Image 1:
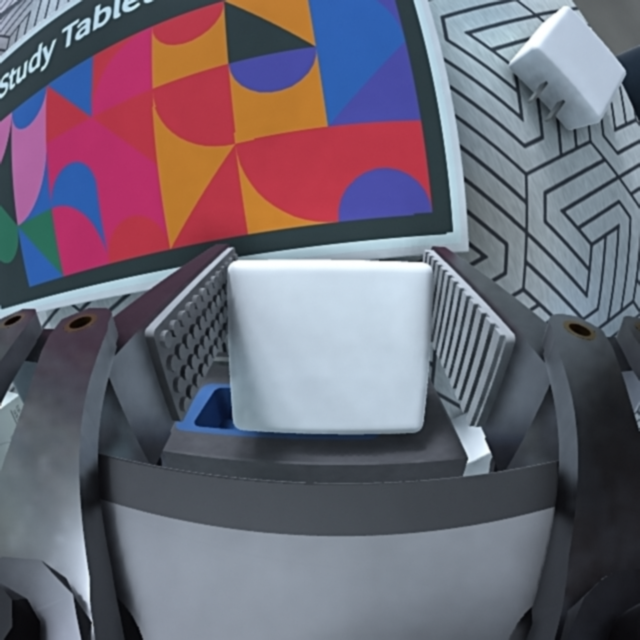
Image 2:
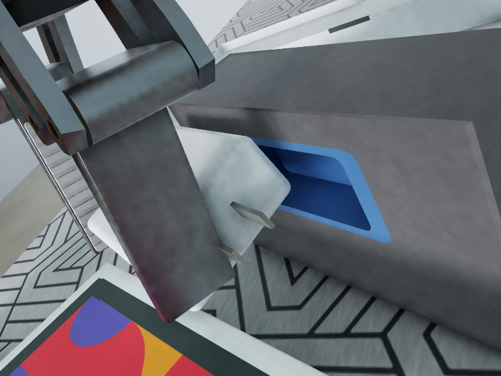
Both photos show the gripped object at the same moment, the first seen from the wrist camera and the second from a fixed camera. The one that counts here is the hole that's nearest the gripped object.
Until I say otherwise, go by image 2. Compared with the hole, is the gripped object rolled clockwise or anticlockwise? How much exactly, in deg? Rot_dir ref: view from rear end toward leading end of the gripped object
anticlockwise, 2 degrees

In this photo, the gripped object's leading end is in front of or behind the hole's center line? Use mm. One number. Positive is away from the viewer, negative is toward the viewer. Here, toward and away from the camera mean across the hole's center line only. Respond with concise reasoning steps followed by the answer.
Image 2: leading end at [227, 151], hole at [291, 181]
Image 1: leading end at [328, 419], hole at [278, 408]
Let g be the gap along the axis, d the offset away from image 2's camera, and s the offset downward in image 2
s ≈ -22.5 mm
In image 2 it looks 9.0 mm out along the axis: 0.91 g + 0.42 d + 0.03 s = 9.0
In image 1 it looks 15.7 mm across the axis (right is positive): 0.96 d - 0.28 s = 15.7
Solving: g = 6.1 mm, d = 9.8 mm
Answer: 9.8

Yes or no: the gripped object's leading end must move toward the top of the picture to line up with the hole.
no

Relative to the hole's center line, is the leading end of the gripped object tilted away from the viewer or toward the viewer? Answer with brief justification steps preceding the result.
If it were straight, the gripped object would be seen about 68° from end-on
It's seen about 75° from end-on
Its rear end leans 75 - 68 = 7° away from the viewer, so its leading end points toward the viewer
Answer: toward

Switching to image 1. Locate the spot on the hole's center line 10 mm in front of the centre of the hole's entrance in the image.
[276, 386]

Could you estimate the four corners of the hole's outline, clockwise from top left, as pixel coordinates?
[216, 387], [357, 390], [360, 433], [191, 425]

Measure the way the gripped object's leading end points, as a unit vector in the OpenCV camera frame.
[-0.01, 0.99, 0.12]

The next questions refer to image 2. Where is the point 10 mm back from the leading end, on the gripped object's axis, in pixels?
[210, 172]

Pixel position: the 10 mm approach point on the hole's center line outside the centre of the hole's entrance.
[271, 200]

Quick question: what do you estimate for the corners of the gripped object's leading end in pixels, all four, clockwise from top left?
[171, 122], [249, 133], [296, 186], [212, 164]

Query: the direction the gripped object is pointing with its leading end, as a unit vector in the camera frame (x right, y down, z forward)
[0.60, -0.77, 0.24]

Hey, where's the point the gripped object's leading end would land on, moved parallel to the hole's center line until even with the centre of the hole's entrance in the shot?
[239, 141]

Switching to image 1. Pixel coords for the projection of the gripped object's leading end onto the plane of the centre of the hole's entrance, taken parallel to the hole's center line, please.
[328, 434]

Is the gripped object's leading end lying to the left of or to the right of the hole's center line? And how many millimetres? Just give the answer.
right, 17.2 mm

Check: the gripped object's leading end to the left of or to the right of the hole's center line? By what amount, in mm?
right, 17.2 mm
